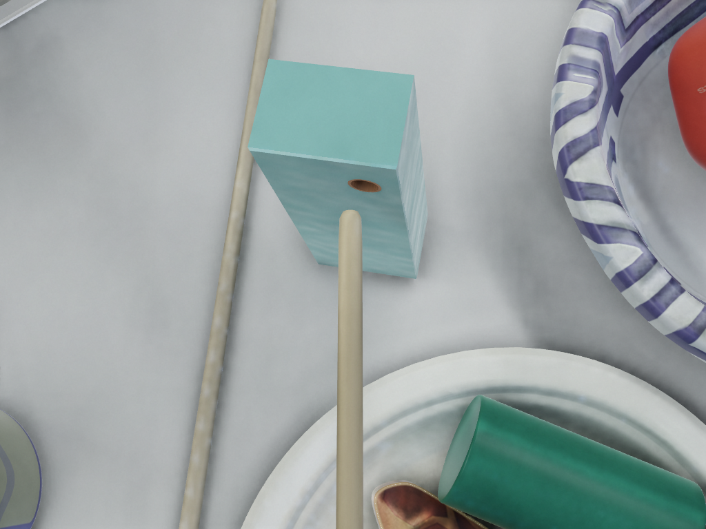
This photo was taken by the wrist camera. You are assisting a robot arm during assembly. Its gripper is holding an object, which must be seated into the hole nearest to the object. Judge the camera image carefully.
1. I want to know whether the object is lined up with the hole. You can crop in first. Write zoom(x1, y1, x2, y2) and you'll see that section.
zoom(240, 140, 430, 330)
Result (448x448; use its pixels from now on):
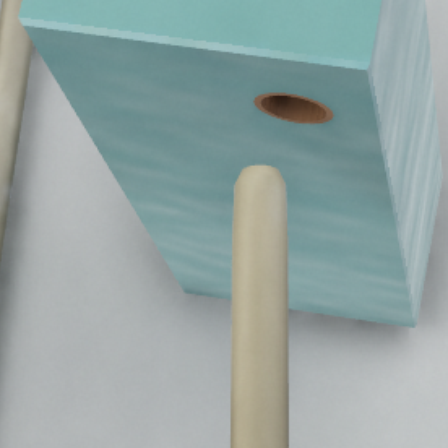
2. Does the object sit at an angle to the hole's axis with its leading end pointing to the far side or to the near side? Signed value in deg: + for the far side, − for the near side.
5
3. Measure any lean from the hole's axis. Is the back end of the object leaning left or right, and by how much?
Right, 10°
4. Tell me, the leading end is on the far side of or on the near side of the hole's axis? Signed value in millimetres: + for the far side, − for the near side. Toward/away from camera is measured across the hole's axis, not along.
-2.7
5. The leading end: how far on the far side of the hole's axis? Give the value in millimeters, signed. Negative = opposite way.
-2.7
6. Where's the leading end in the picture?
[260, 172]
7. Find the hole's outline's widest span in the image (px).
67
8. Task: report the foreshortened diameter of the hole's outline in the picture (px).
23
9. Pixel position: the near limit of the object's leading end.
[261, 162]
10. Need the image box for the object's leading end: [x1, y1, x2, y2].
[234, 162, 286, 182]
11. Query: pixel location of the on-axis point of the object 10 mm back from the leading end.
[259, 282]
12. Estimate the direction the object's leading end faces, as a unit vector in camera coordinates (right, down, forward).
[0.00, -0.95, 0.32]
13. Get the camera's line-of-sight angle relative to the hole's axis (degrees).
70
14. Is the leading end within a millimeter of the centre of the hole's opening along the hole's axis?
No
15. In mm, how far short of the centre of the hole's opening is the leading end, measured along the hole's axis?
7.3 mm
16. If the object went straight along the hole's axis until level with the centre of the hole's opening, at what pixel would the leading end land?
[275, 94]
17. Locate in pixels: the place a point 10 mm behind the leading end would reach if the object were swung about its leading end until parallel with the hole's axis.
[238, 282]
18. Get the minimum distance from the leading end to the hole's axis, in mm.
3.3
